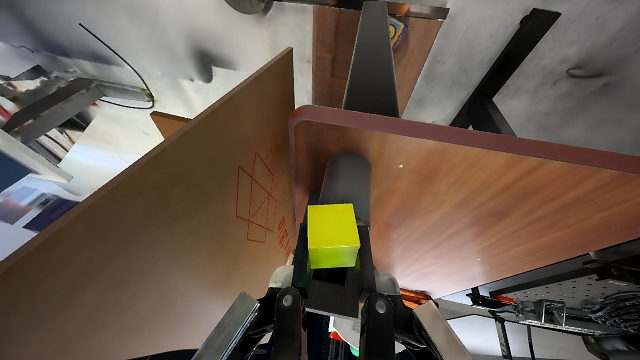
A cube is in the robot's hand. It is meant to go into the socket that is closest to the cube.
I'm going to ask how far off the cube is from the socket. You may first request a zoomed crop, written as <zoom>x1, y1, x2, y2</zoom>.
<zoom>270, 190, 390, 310</zoom>
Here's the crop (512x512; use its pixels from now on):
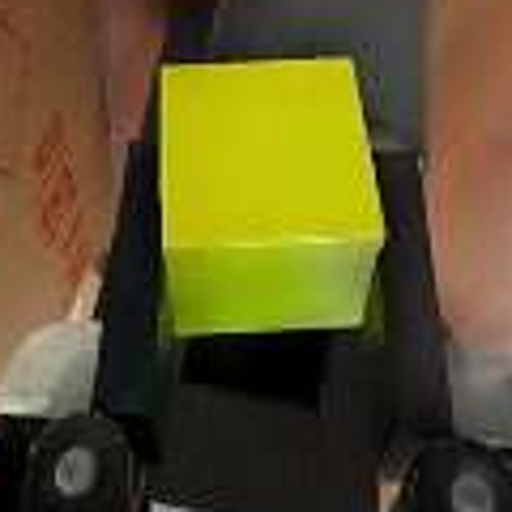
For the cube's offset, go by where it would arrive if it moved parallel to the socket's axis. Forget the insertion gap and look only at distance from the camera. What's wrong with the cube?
Too close to the camera.
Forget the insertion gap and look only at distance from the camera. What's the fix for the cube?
Move it away from the camera.
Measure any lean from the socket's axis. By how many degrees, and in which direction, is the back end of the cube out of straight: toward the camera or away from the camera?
5°, away from the camera
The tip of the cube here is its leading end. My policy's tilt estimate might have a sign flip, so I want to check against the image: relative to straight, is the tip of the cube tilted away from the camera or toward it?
The tip is tilted toward the camera.
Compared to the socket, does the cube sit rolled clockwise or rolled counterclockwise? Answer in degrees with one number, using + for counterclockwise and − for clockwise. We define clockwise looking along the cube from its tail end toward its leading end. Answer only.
13
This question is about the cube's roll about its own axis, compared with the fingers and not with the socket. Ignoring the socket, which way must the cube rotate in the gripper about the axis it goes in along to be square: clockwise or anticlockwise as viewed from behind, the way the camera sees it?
clockwise
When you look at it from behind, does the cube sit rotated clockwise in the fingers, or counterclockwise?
counterclockwise
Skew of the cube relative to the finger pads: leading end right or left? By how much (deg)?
left, 1°
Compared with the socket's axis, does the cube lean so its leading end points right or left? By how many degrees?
0°
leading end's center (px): [260, 242]
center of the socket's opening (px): [258, 314]
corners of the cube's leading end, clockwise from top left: [170, 168], [334, 160], [362, 327], [173, 337]
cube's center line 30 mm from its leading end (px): [265, 144]
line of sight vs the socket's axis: 16°
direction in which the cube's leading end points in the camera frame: [0.02, 0.69, 0.72]
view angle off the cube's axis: 26°
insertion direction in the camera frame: [0.02, 0.63, 0.78]
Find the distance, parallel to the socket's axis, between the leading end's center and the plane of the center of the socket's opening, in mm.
Hard to tell from this far: roughly 41 to 62 mm. A closer look would help.
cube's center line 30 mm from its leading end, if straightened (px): [264, 160]
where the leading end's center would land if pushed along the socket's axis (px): [255, 327]
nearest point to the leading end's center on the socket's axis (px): [262, 226]
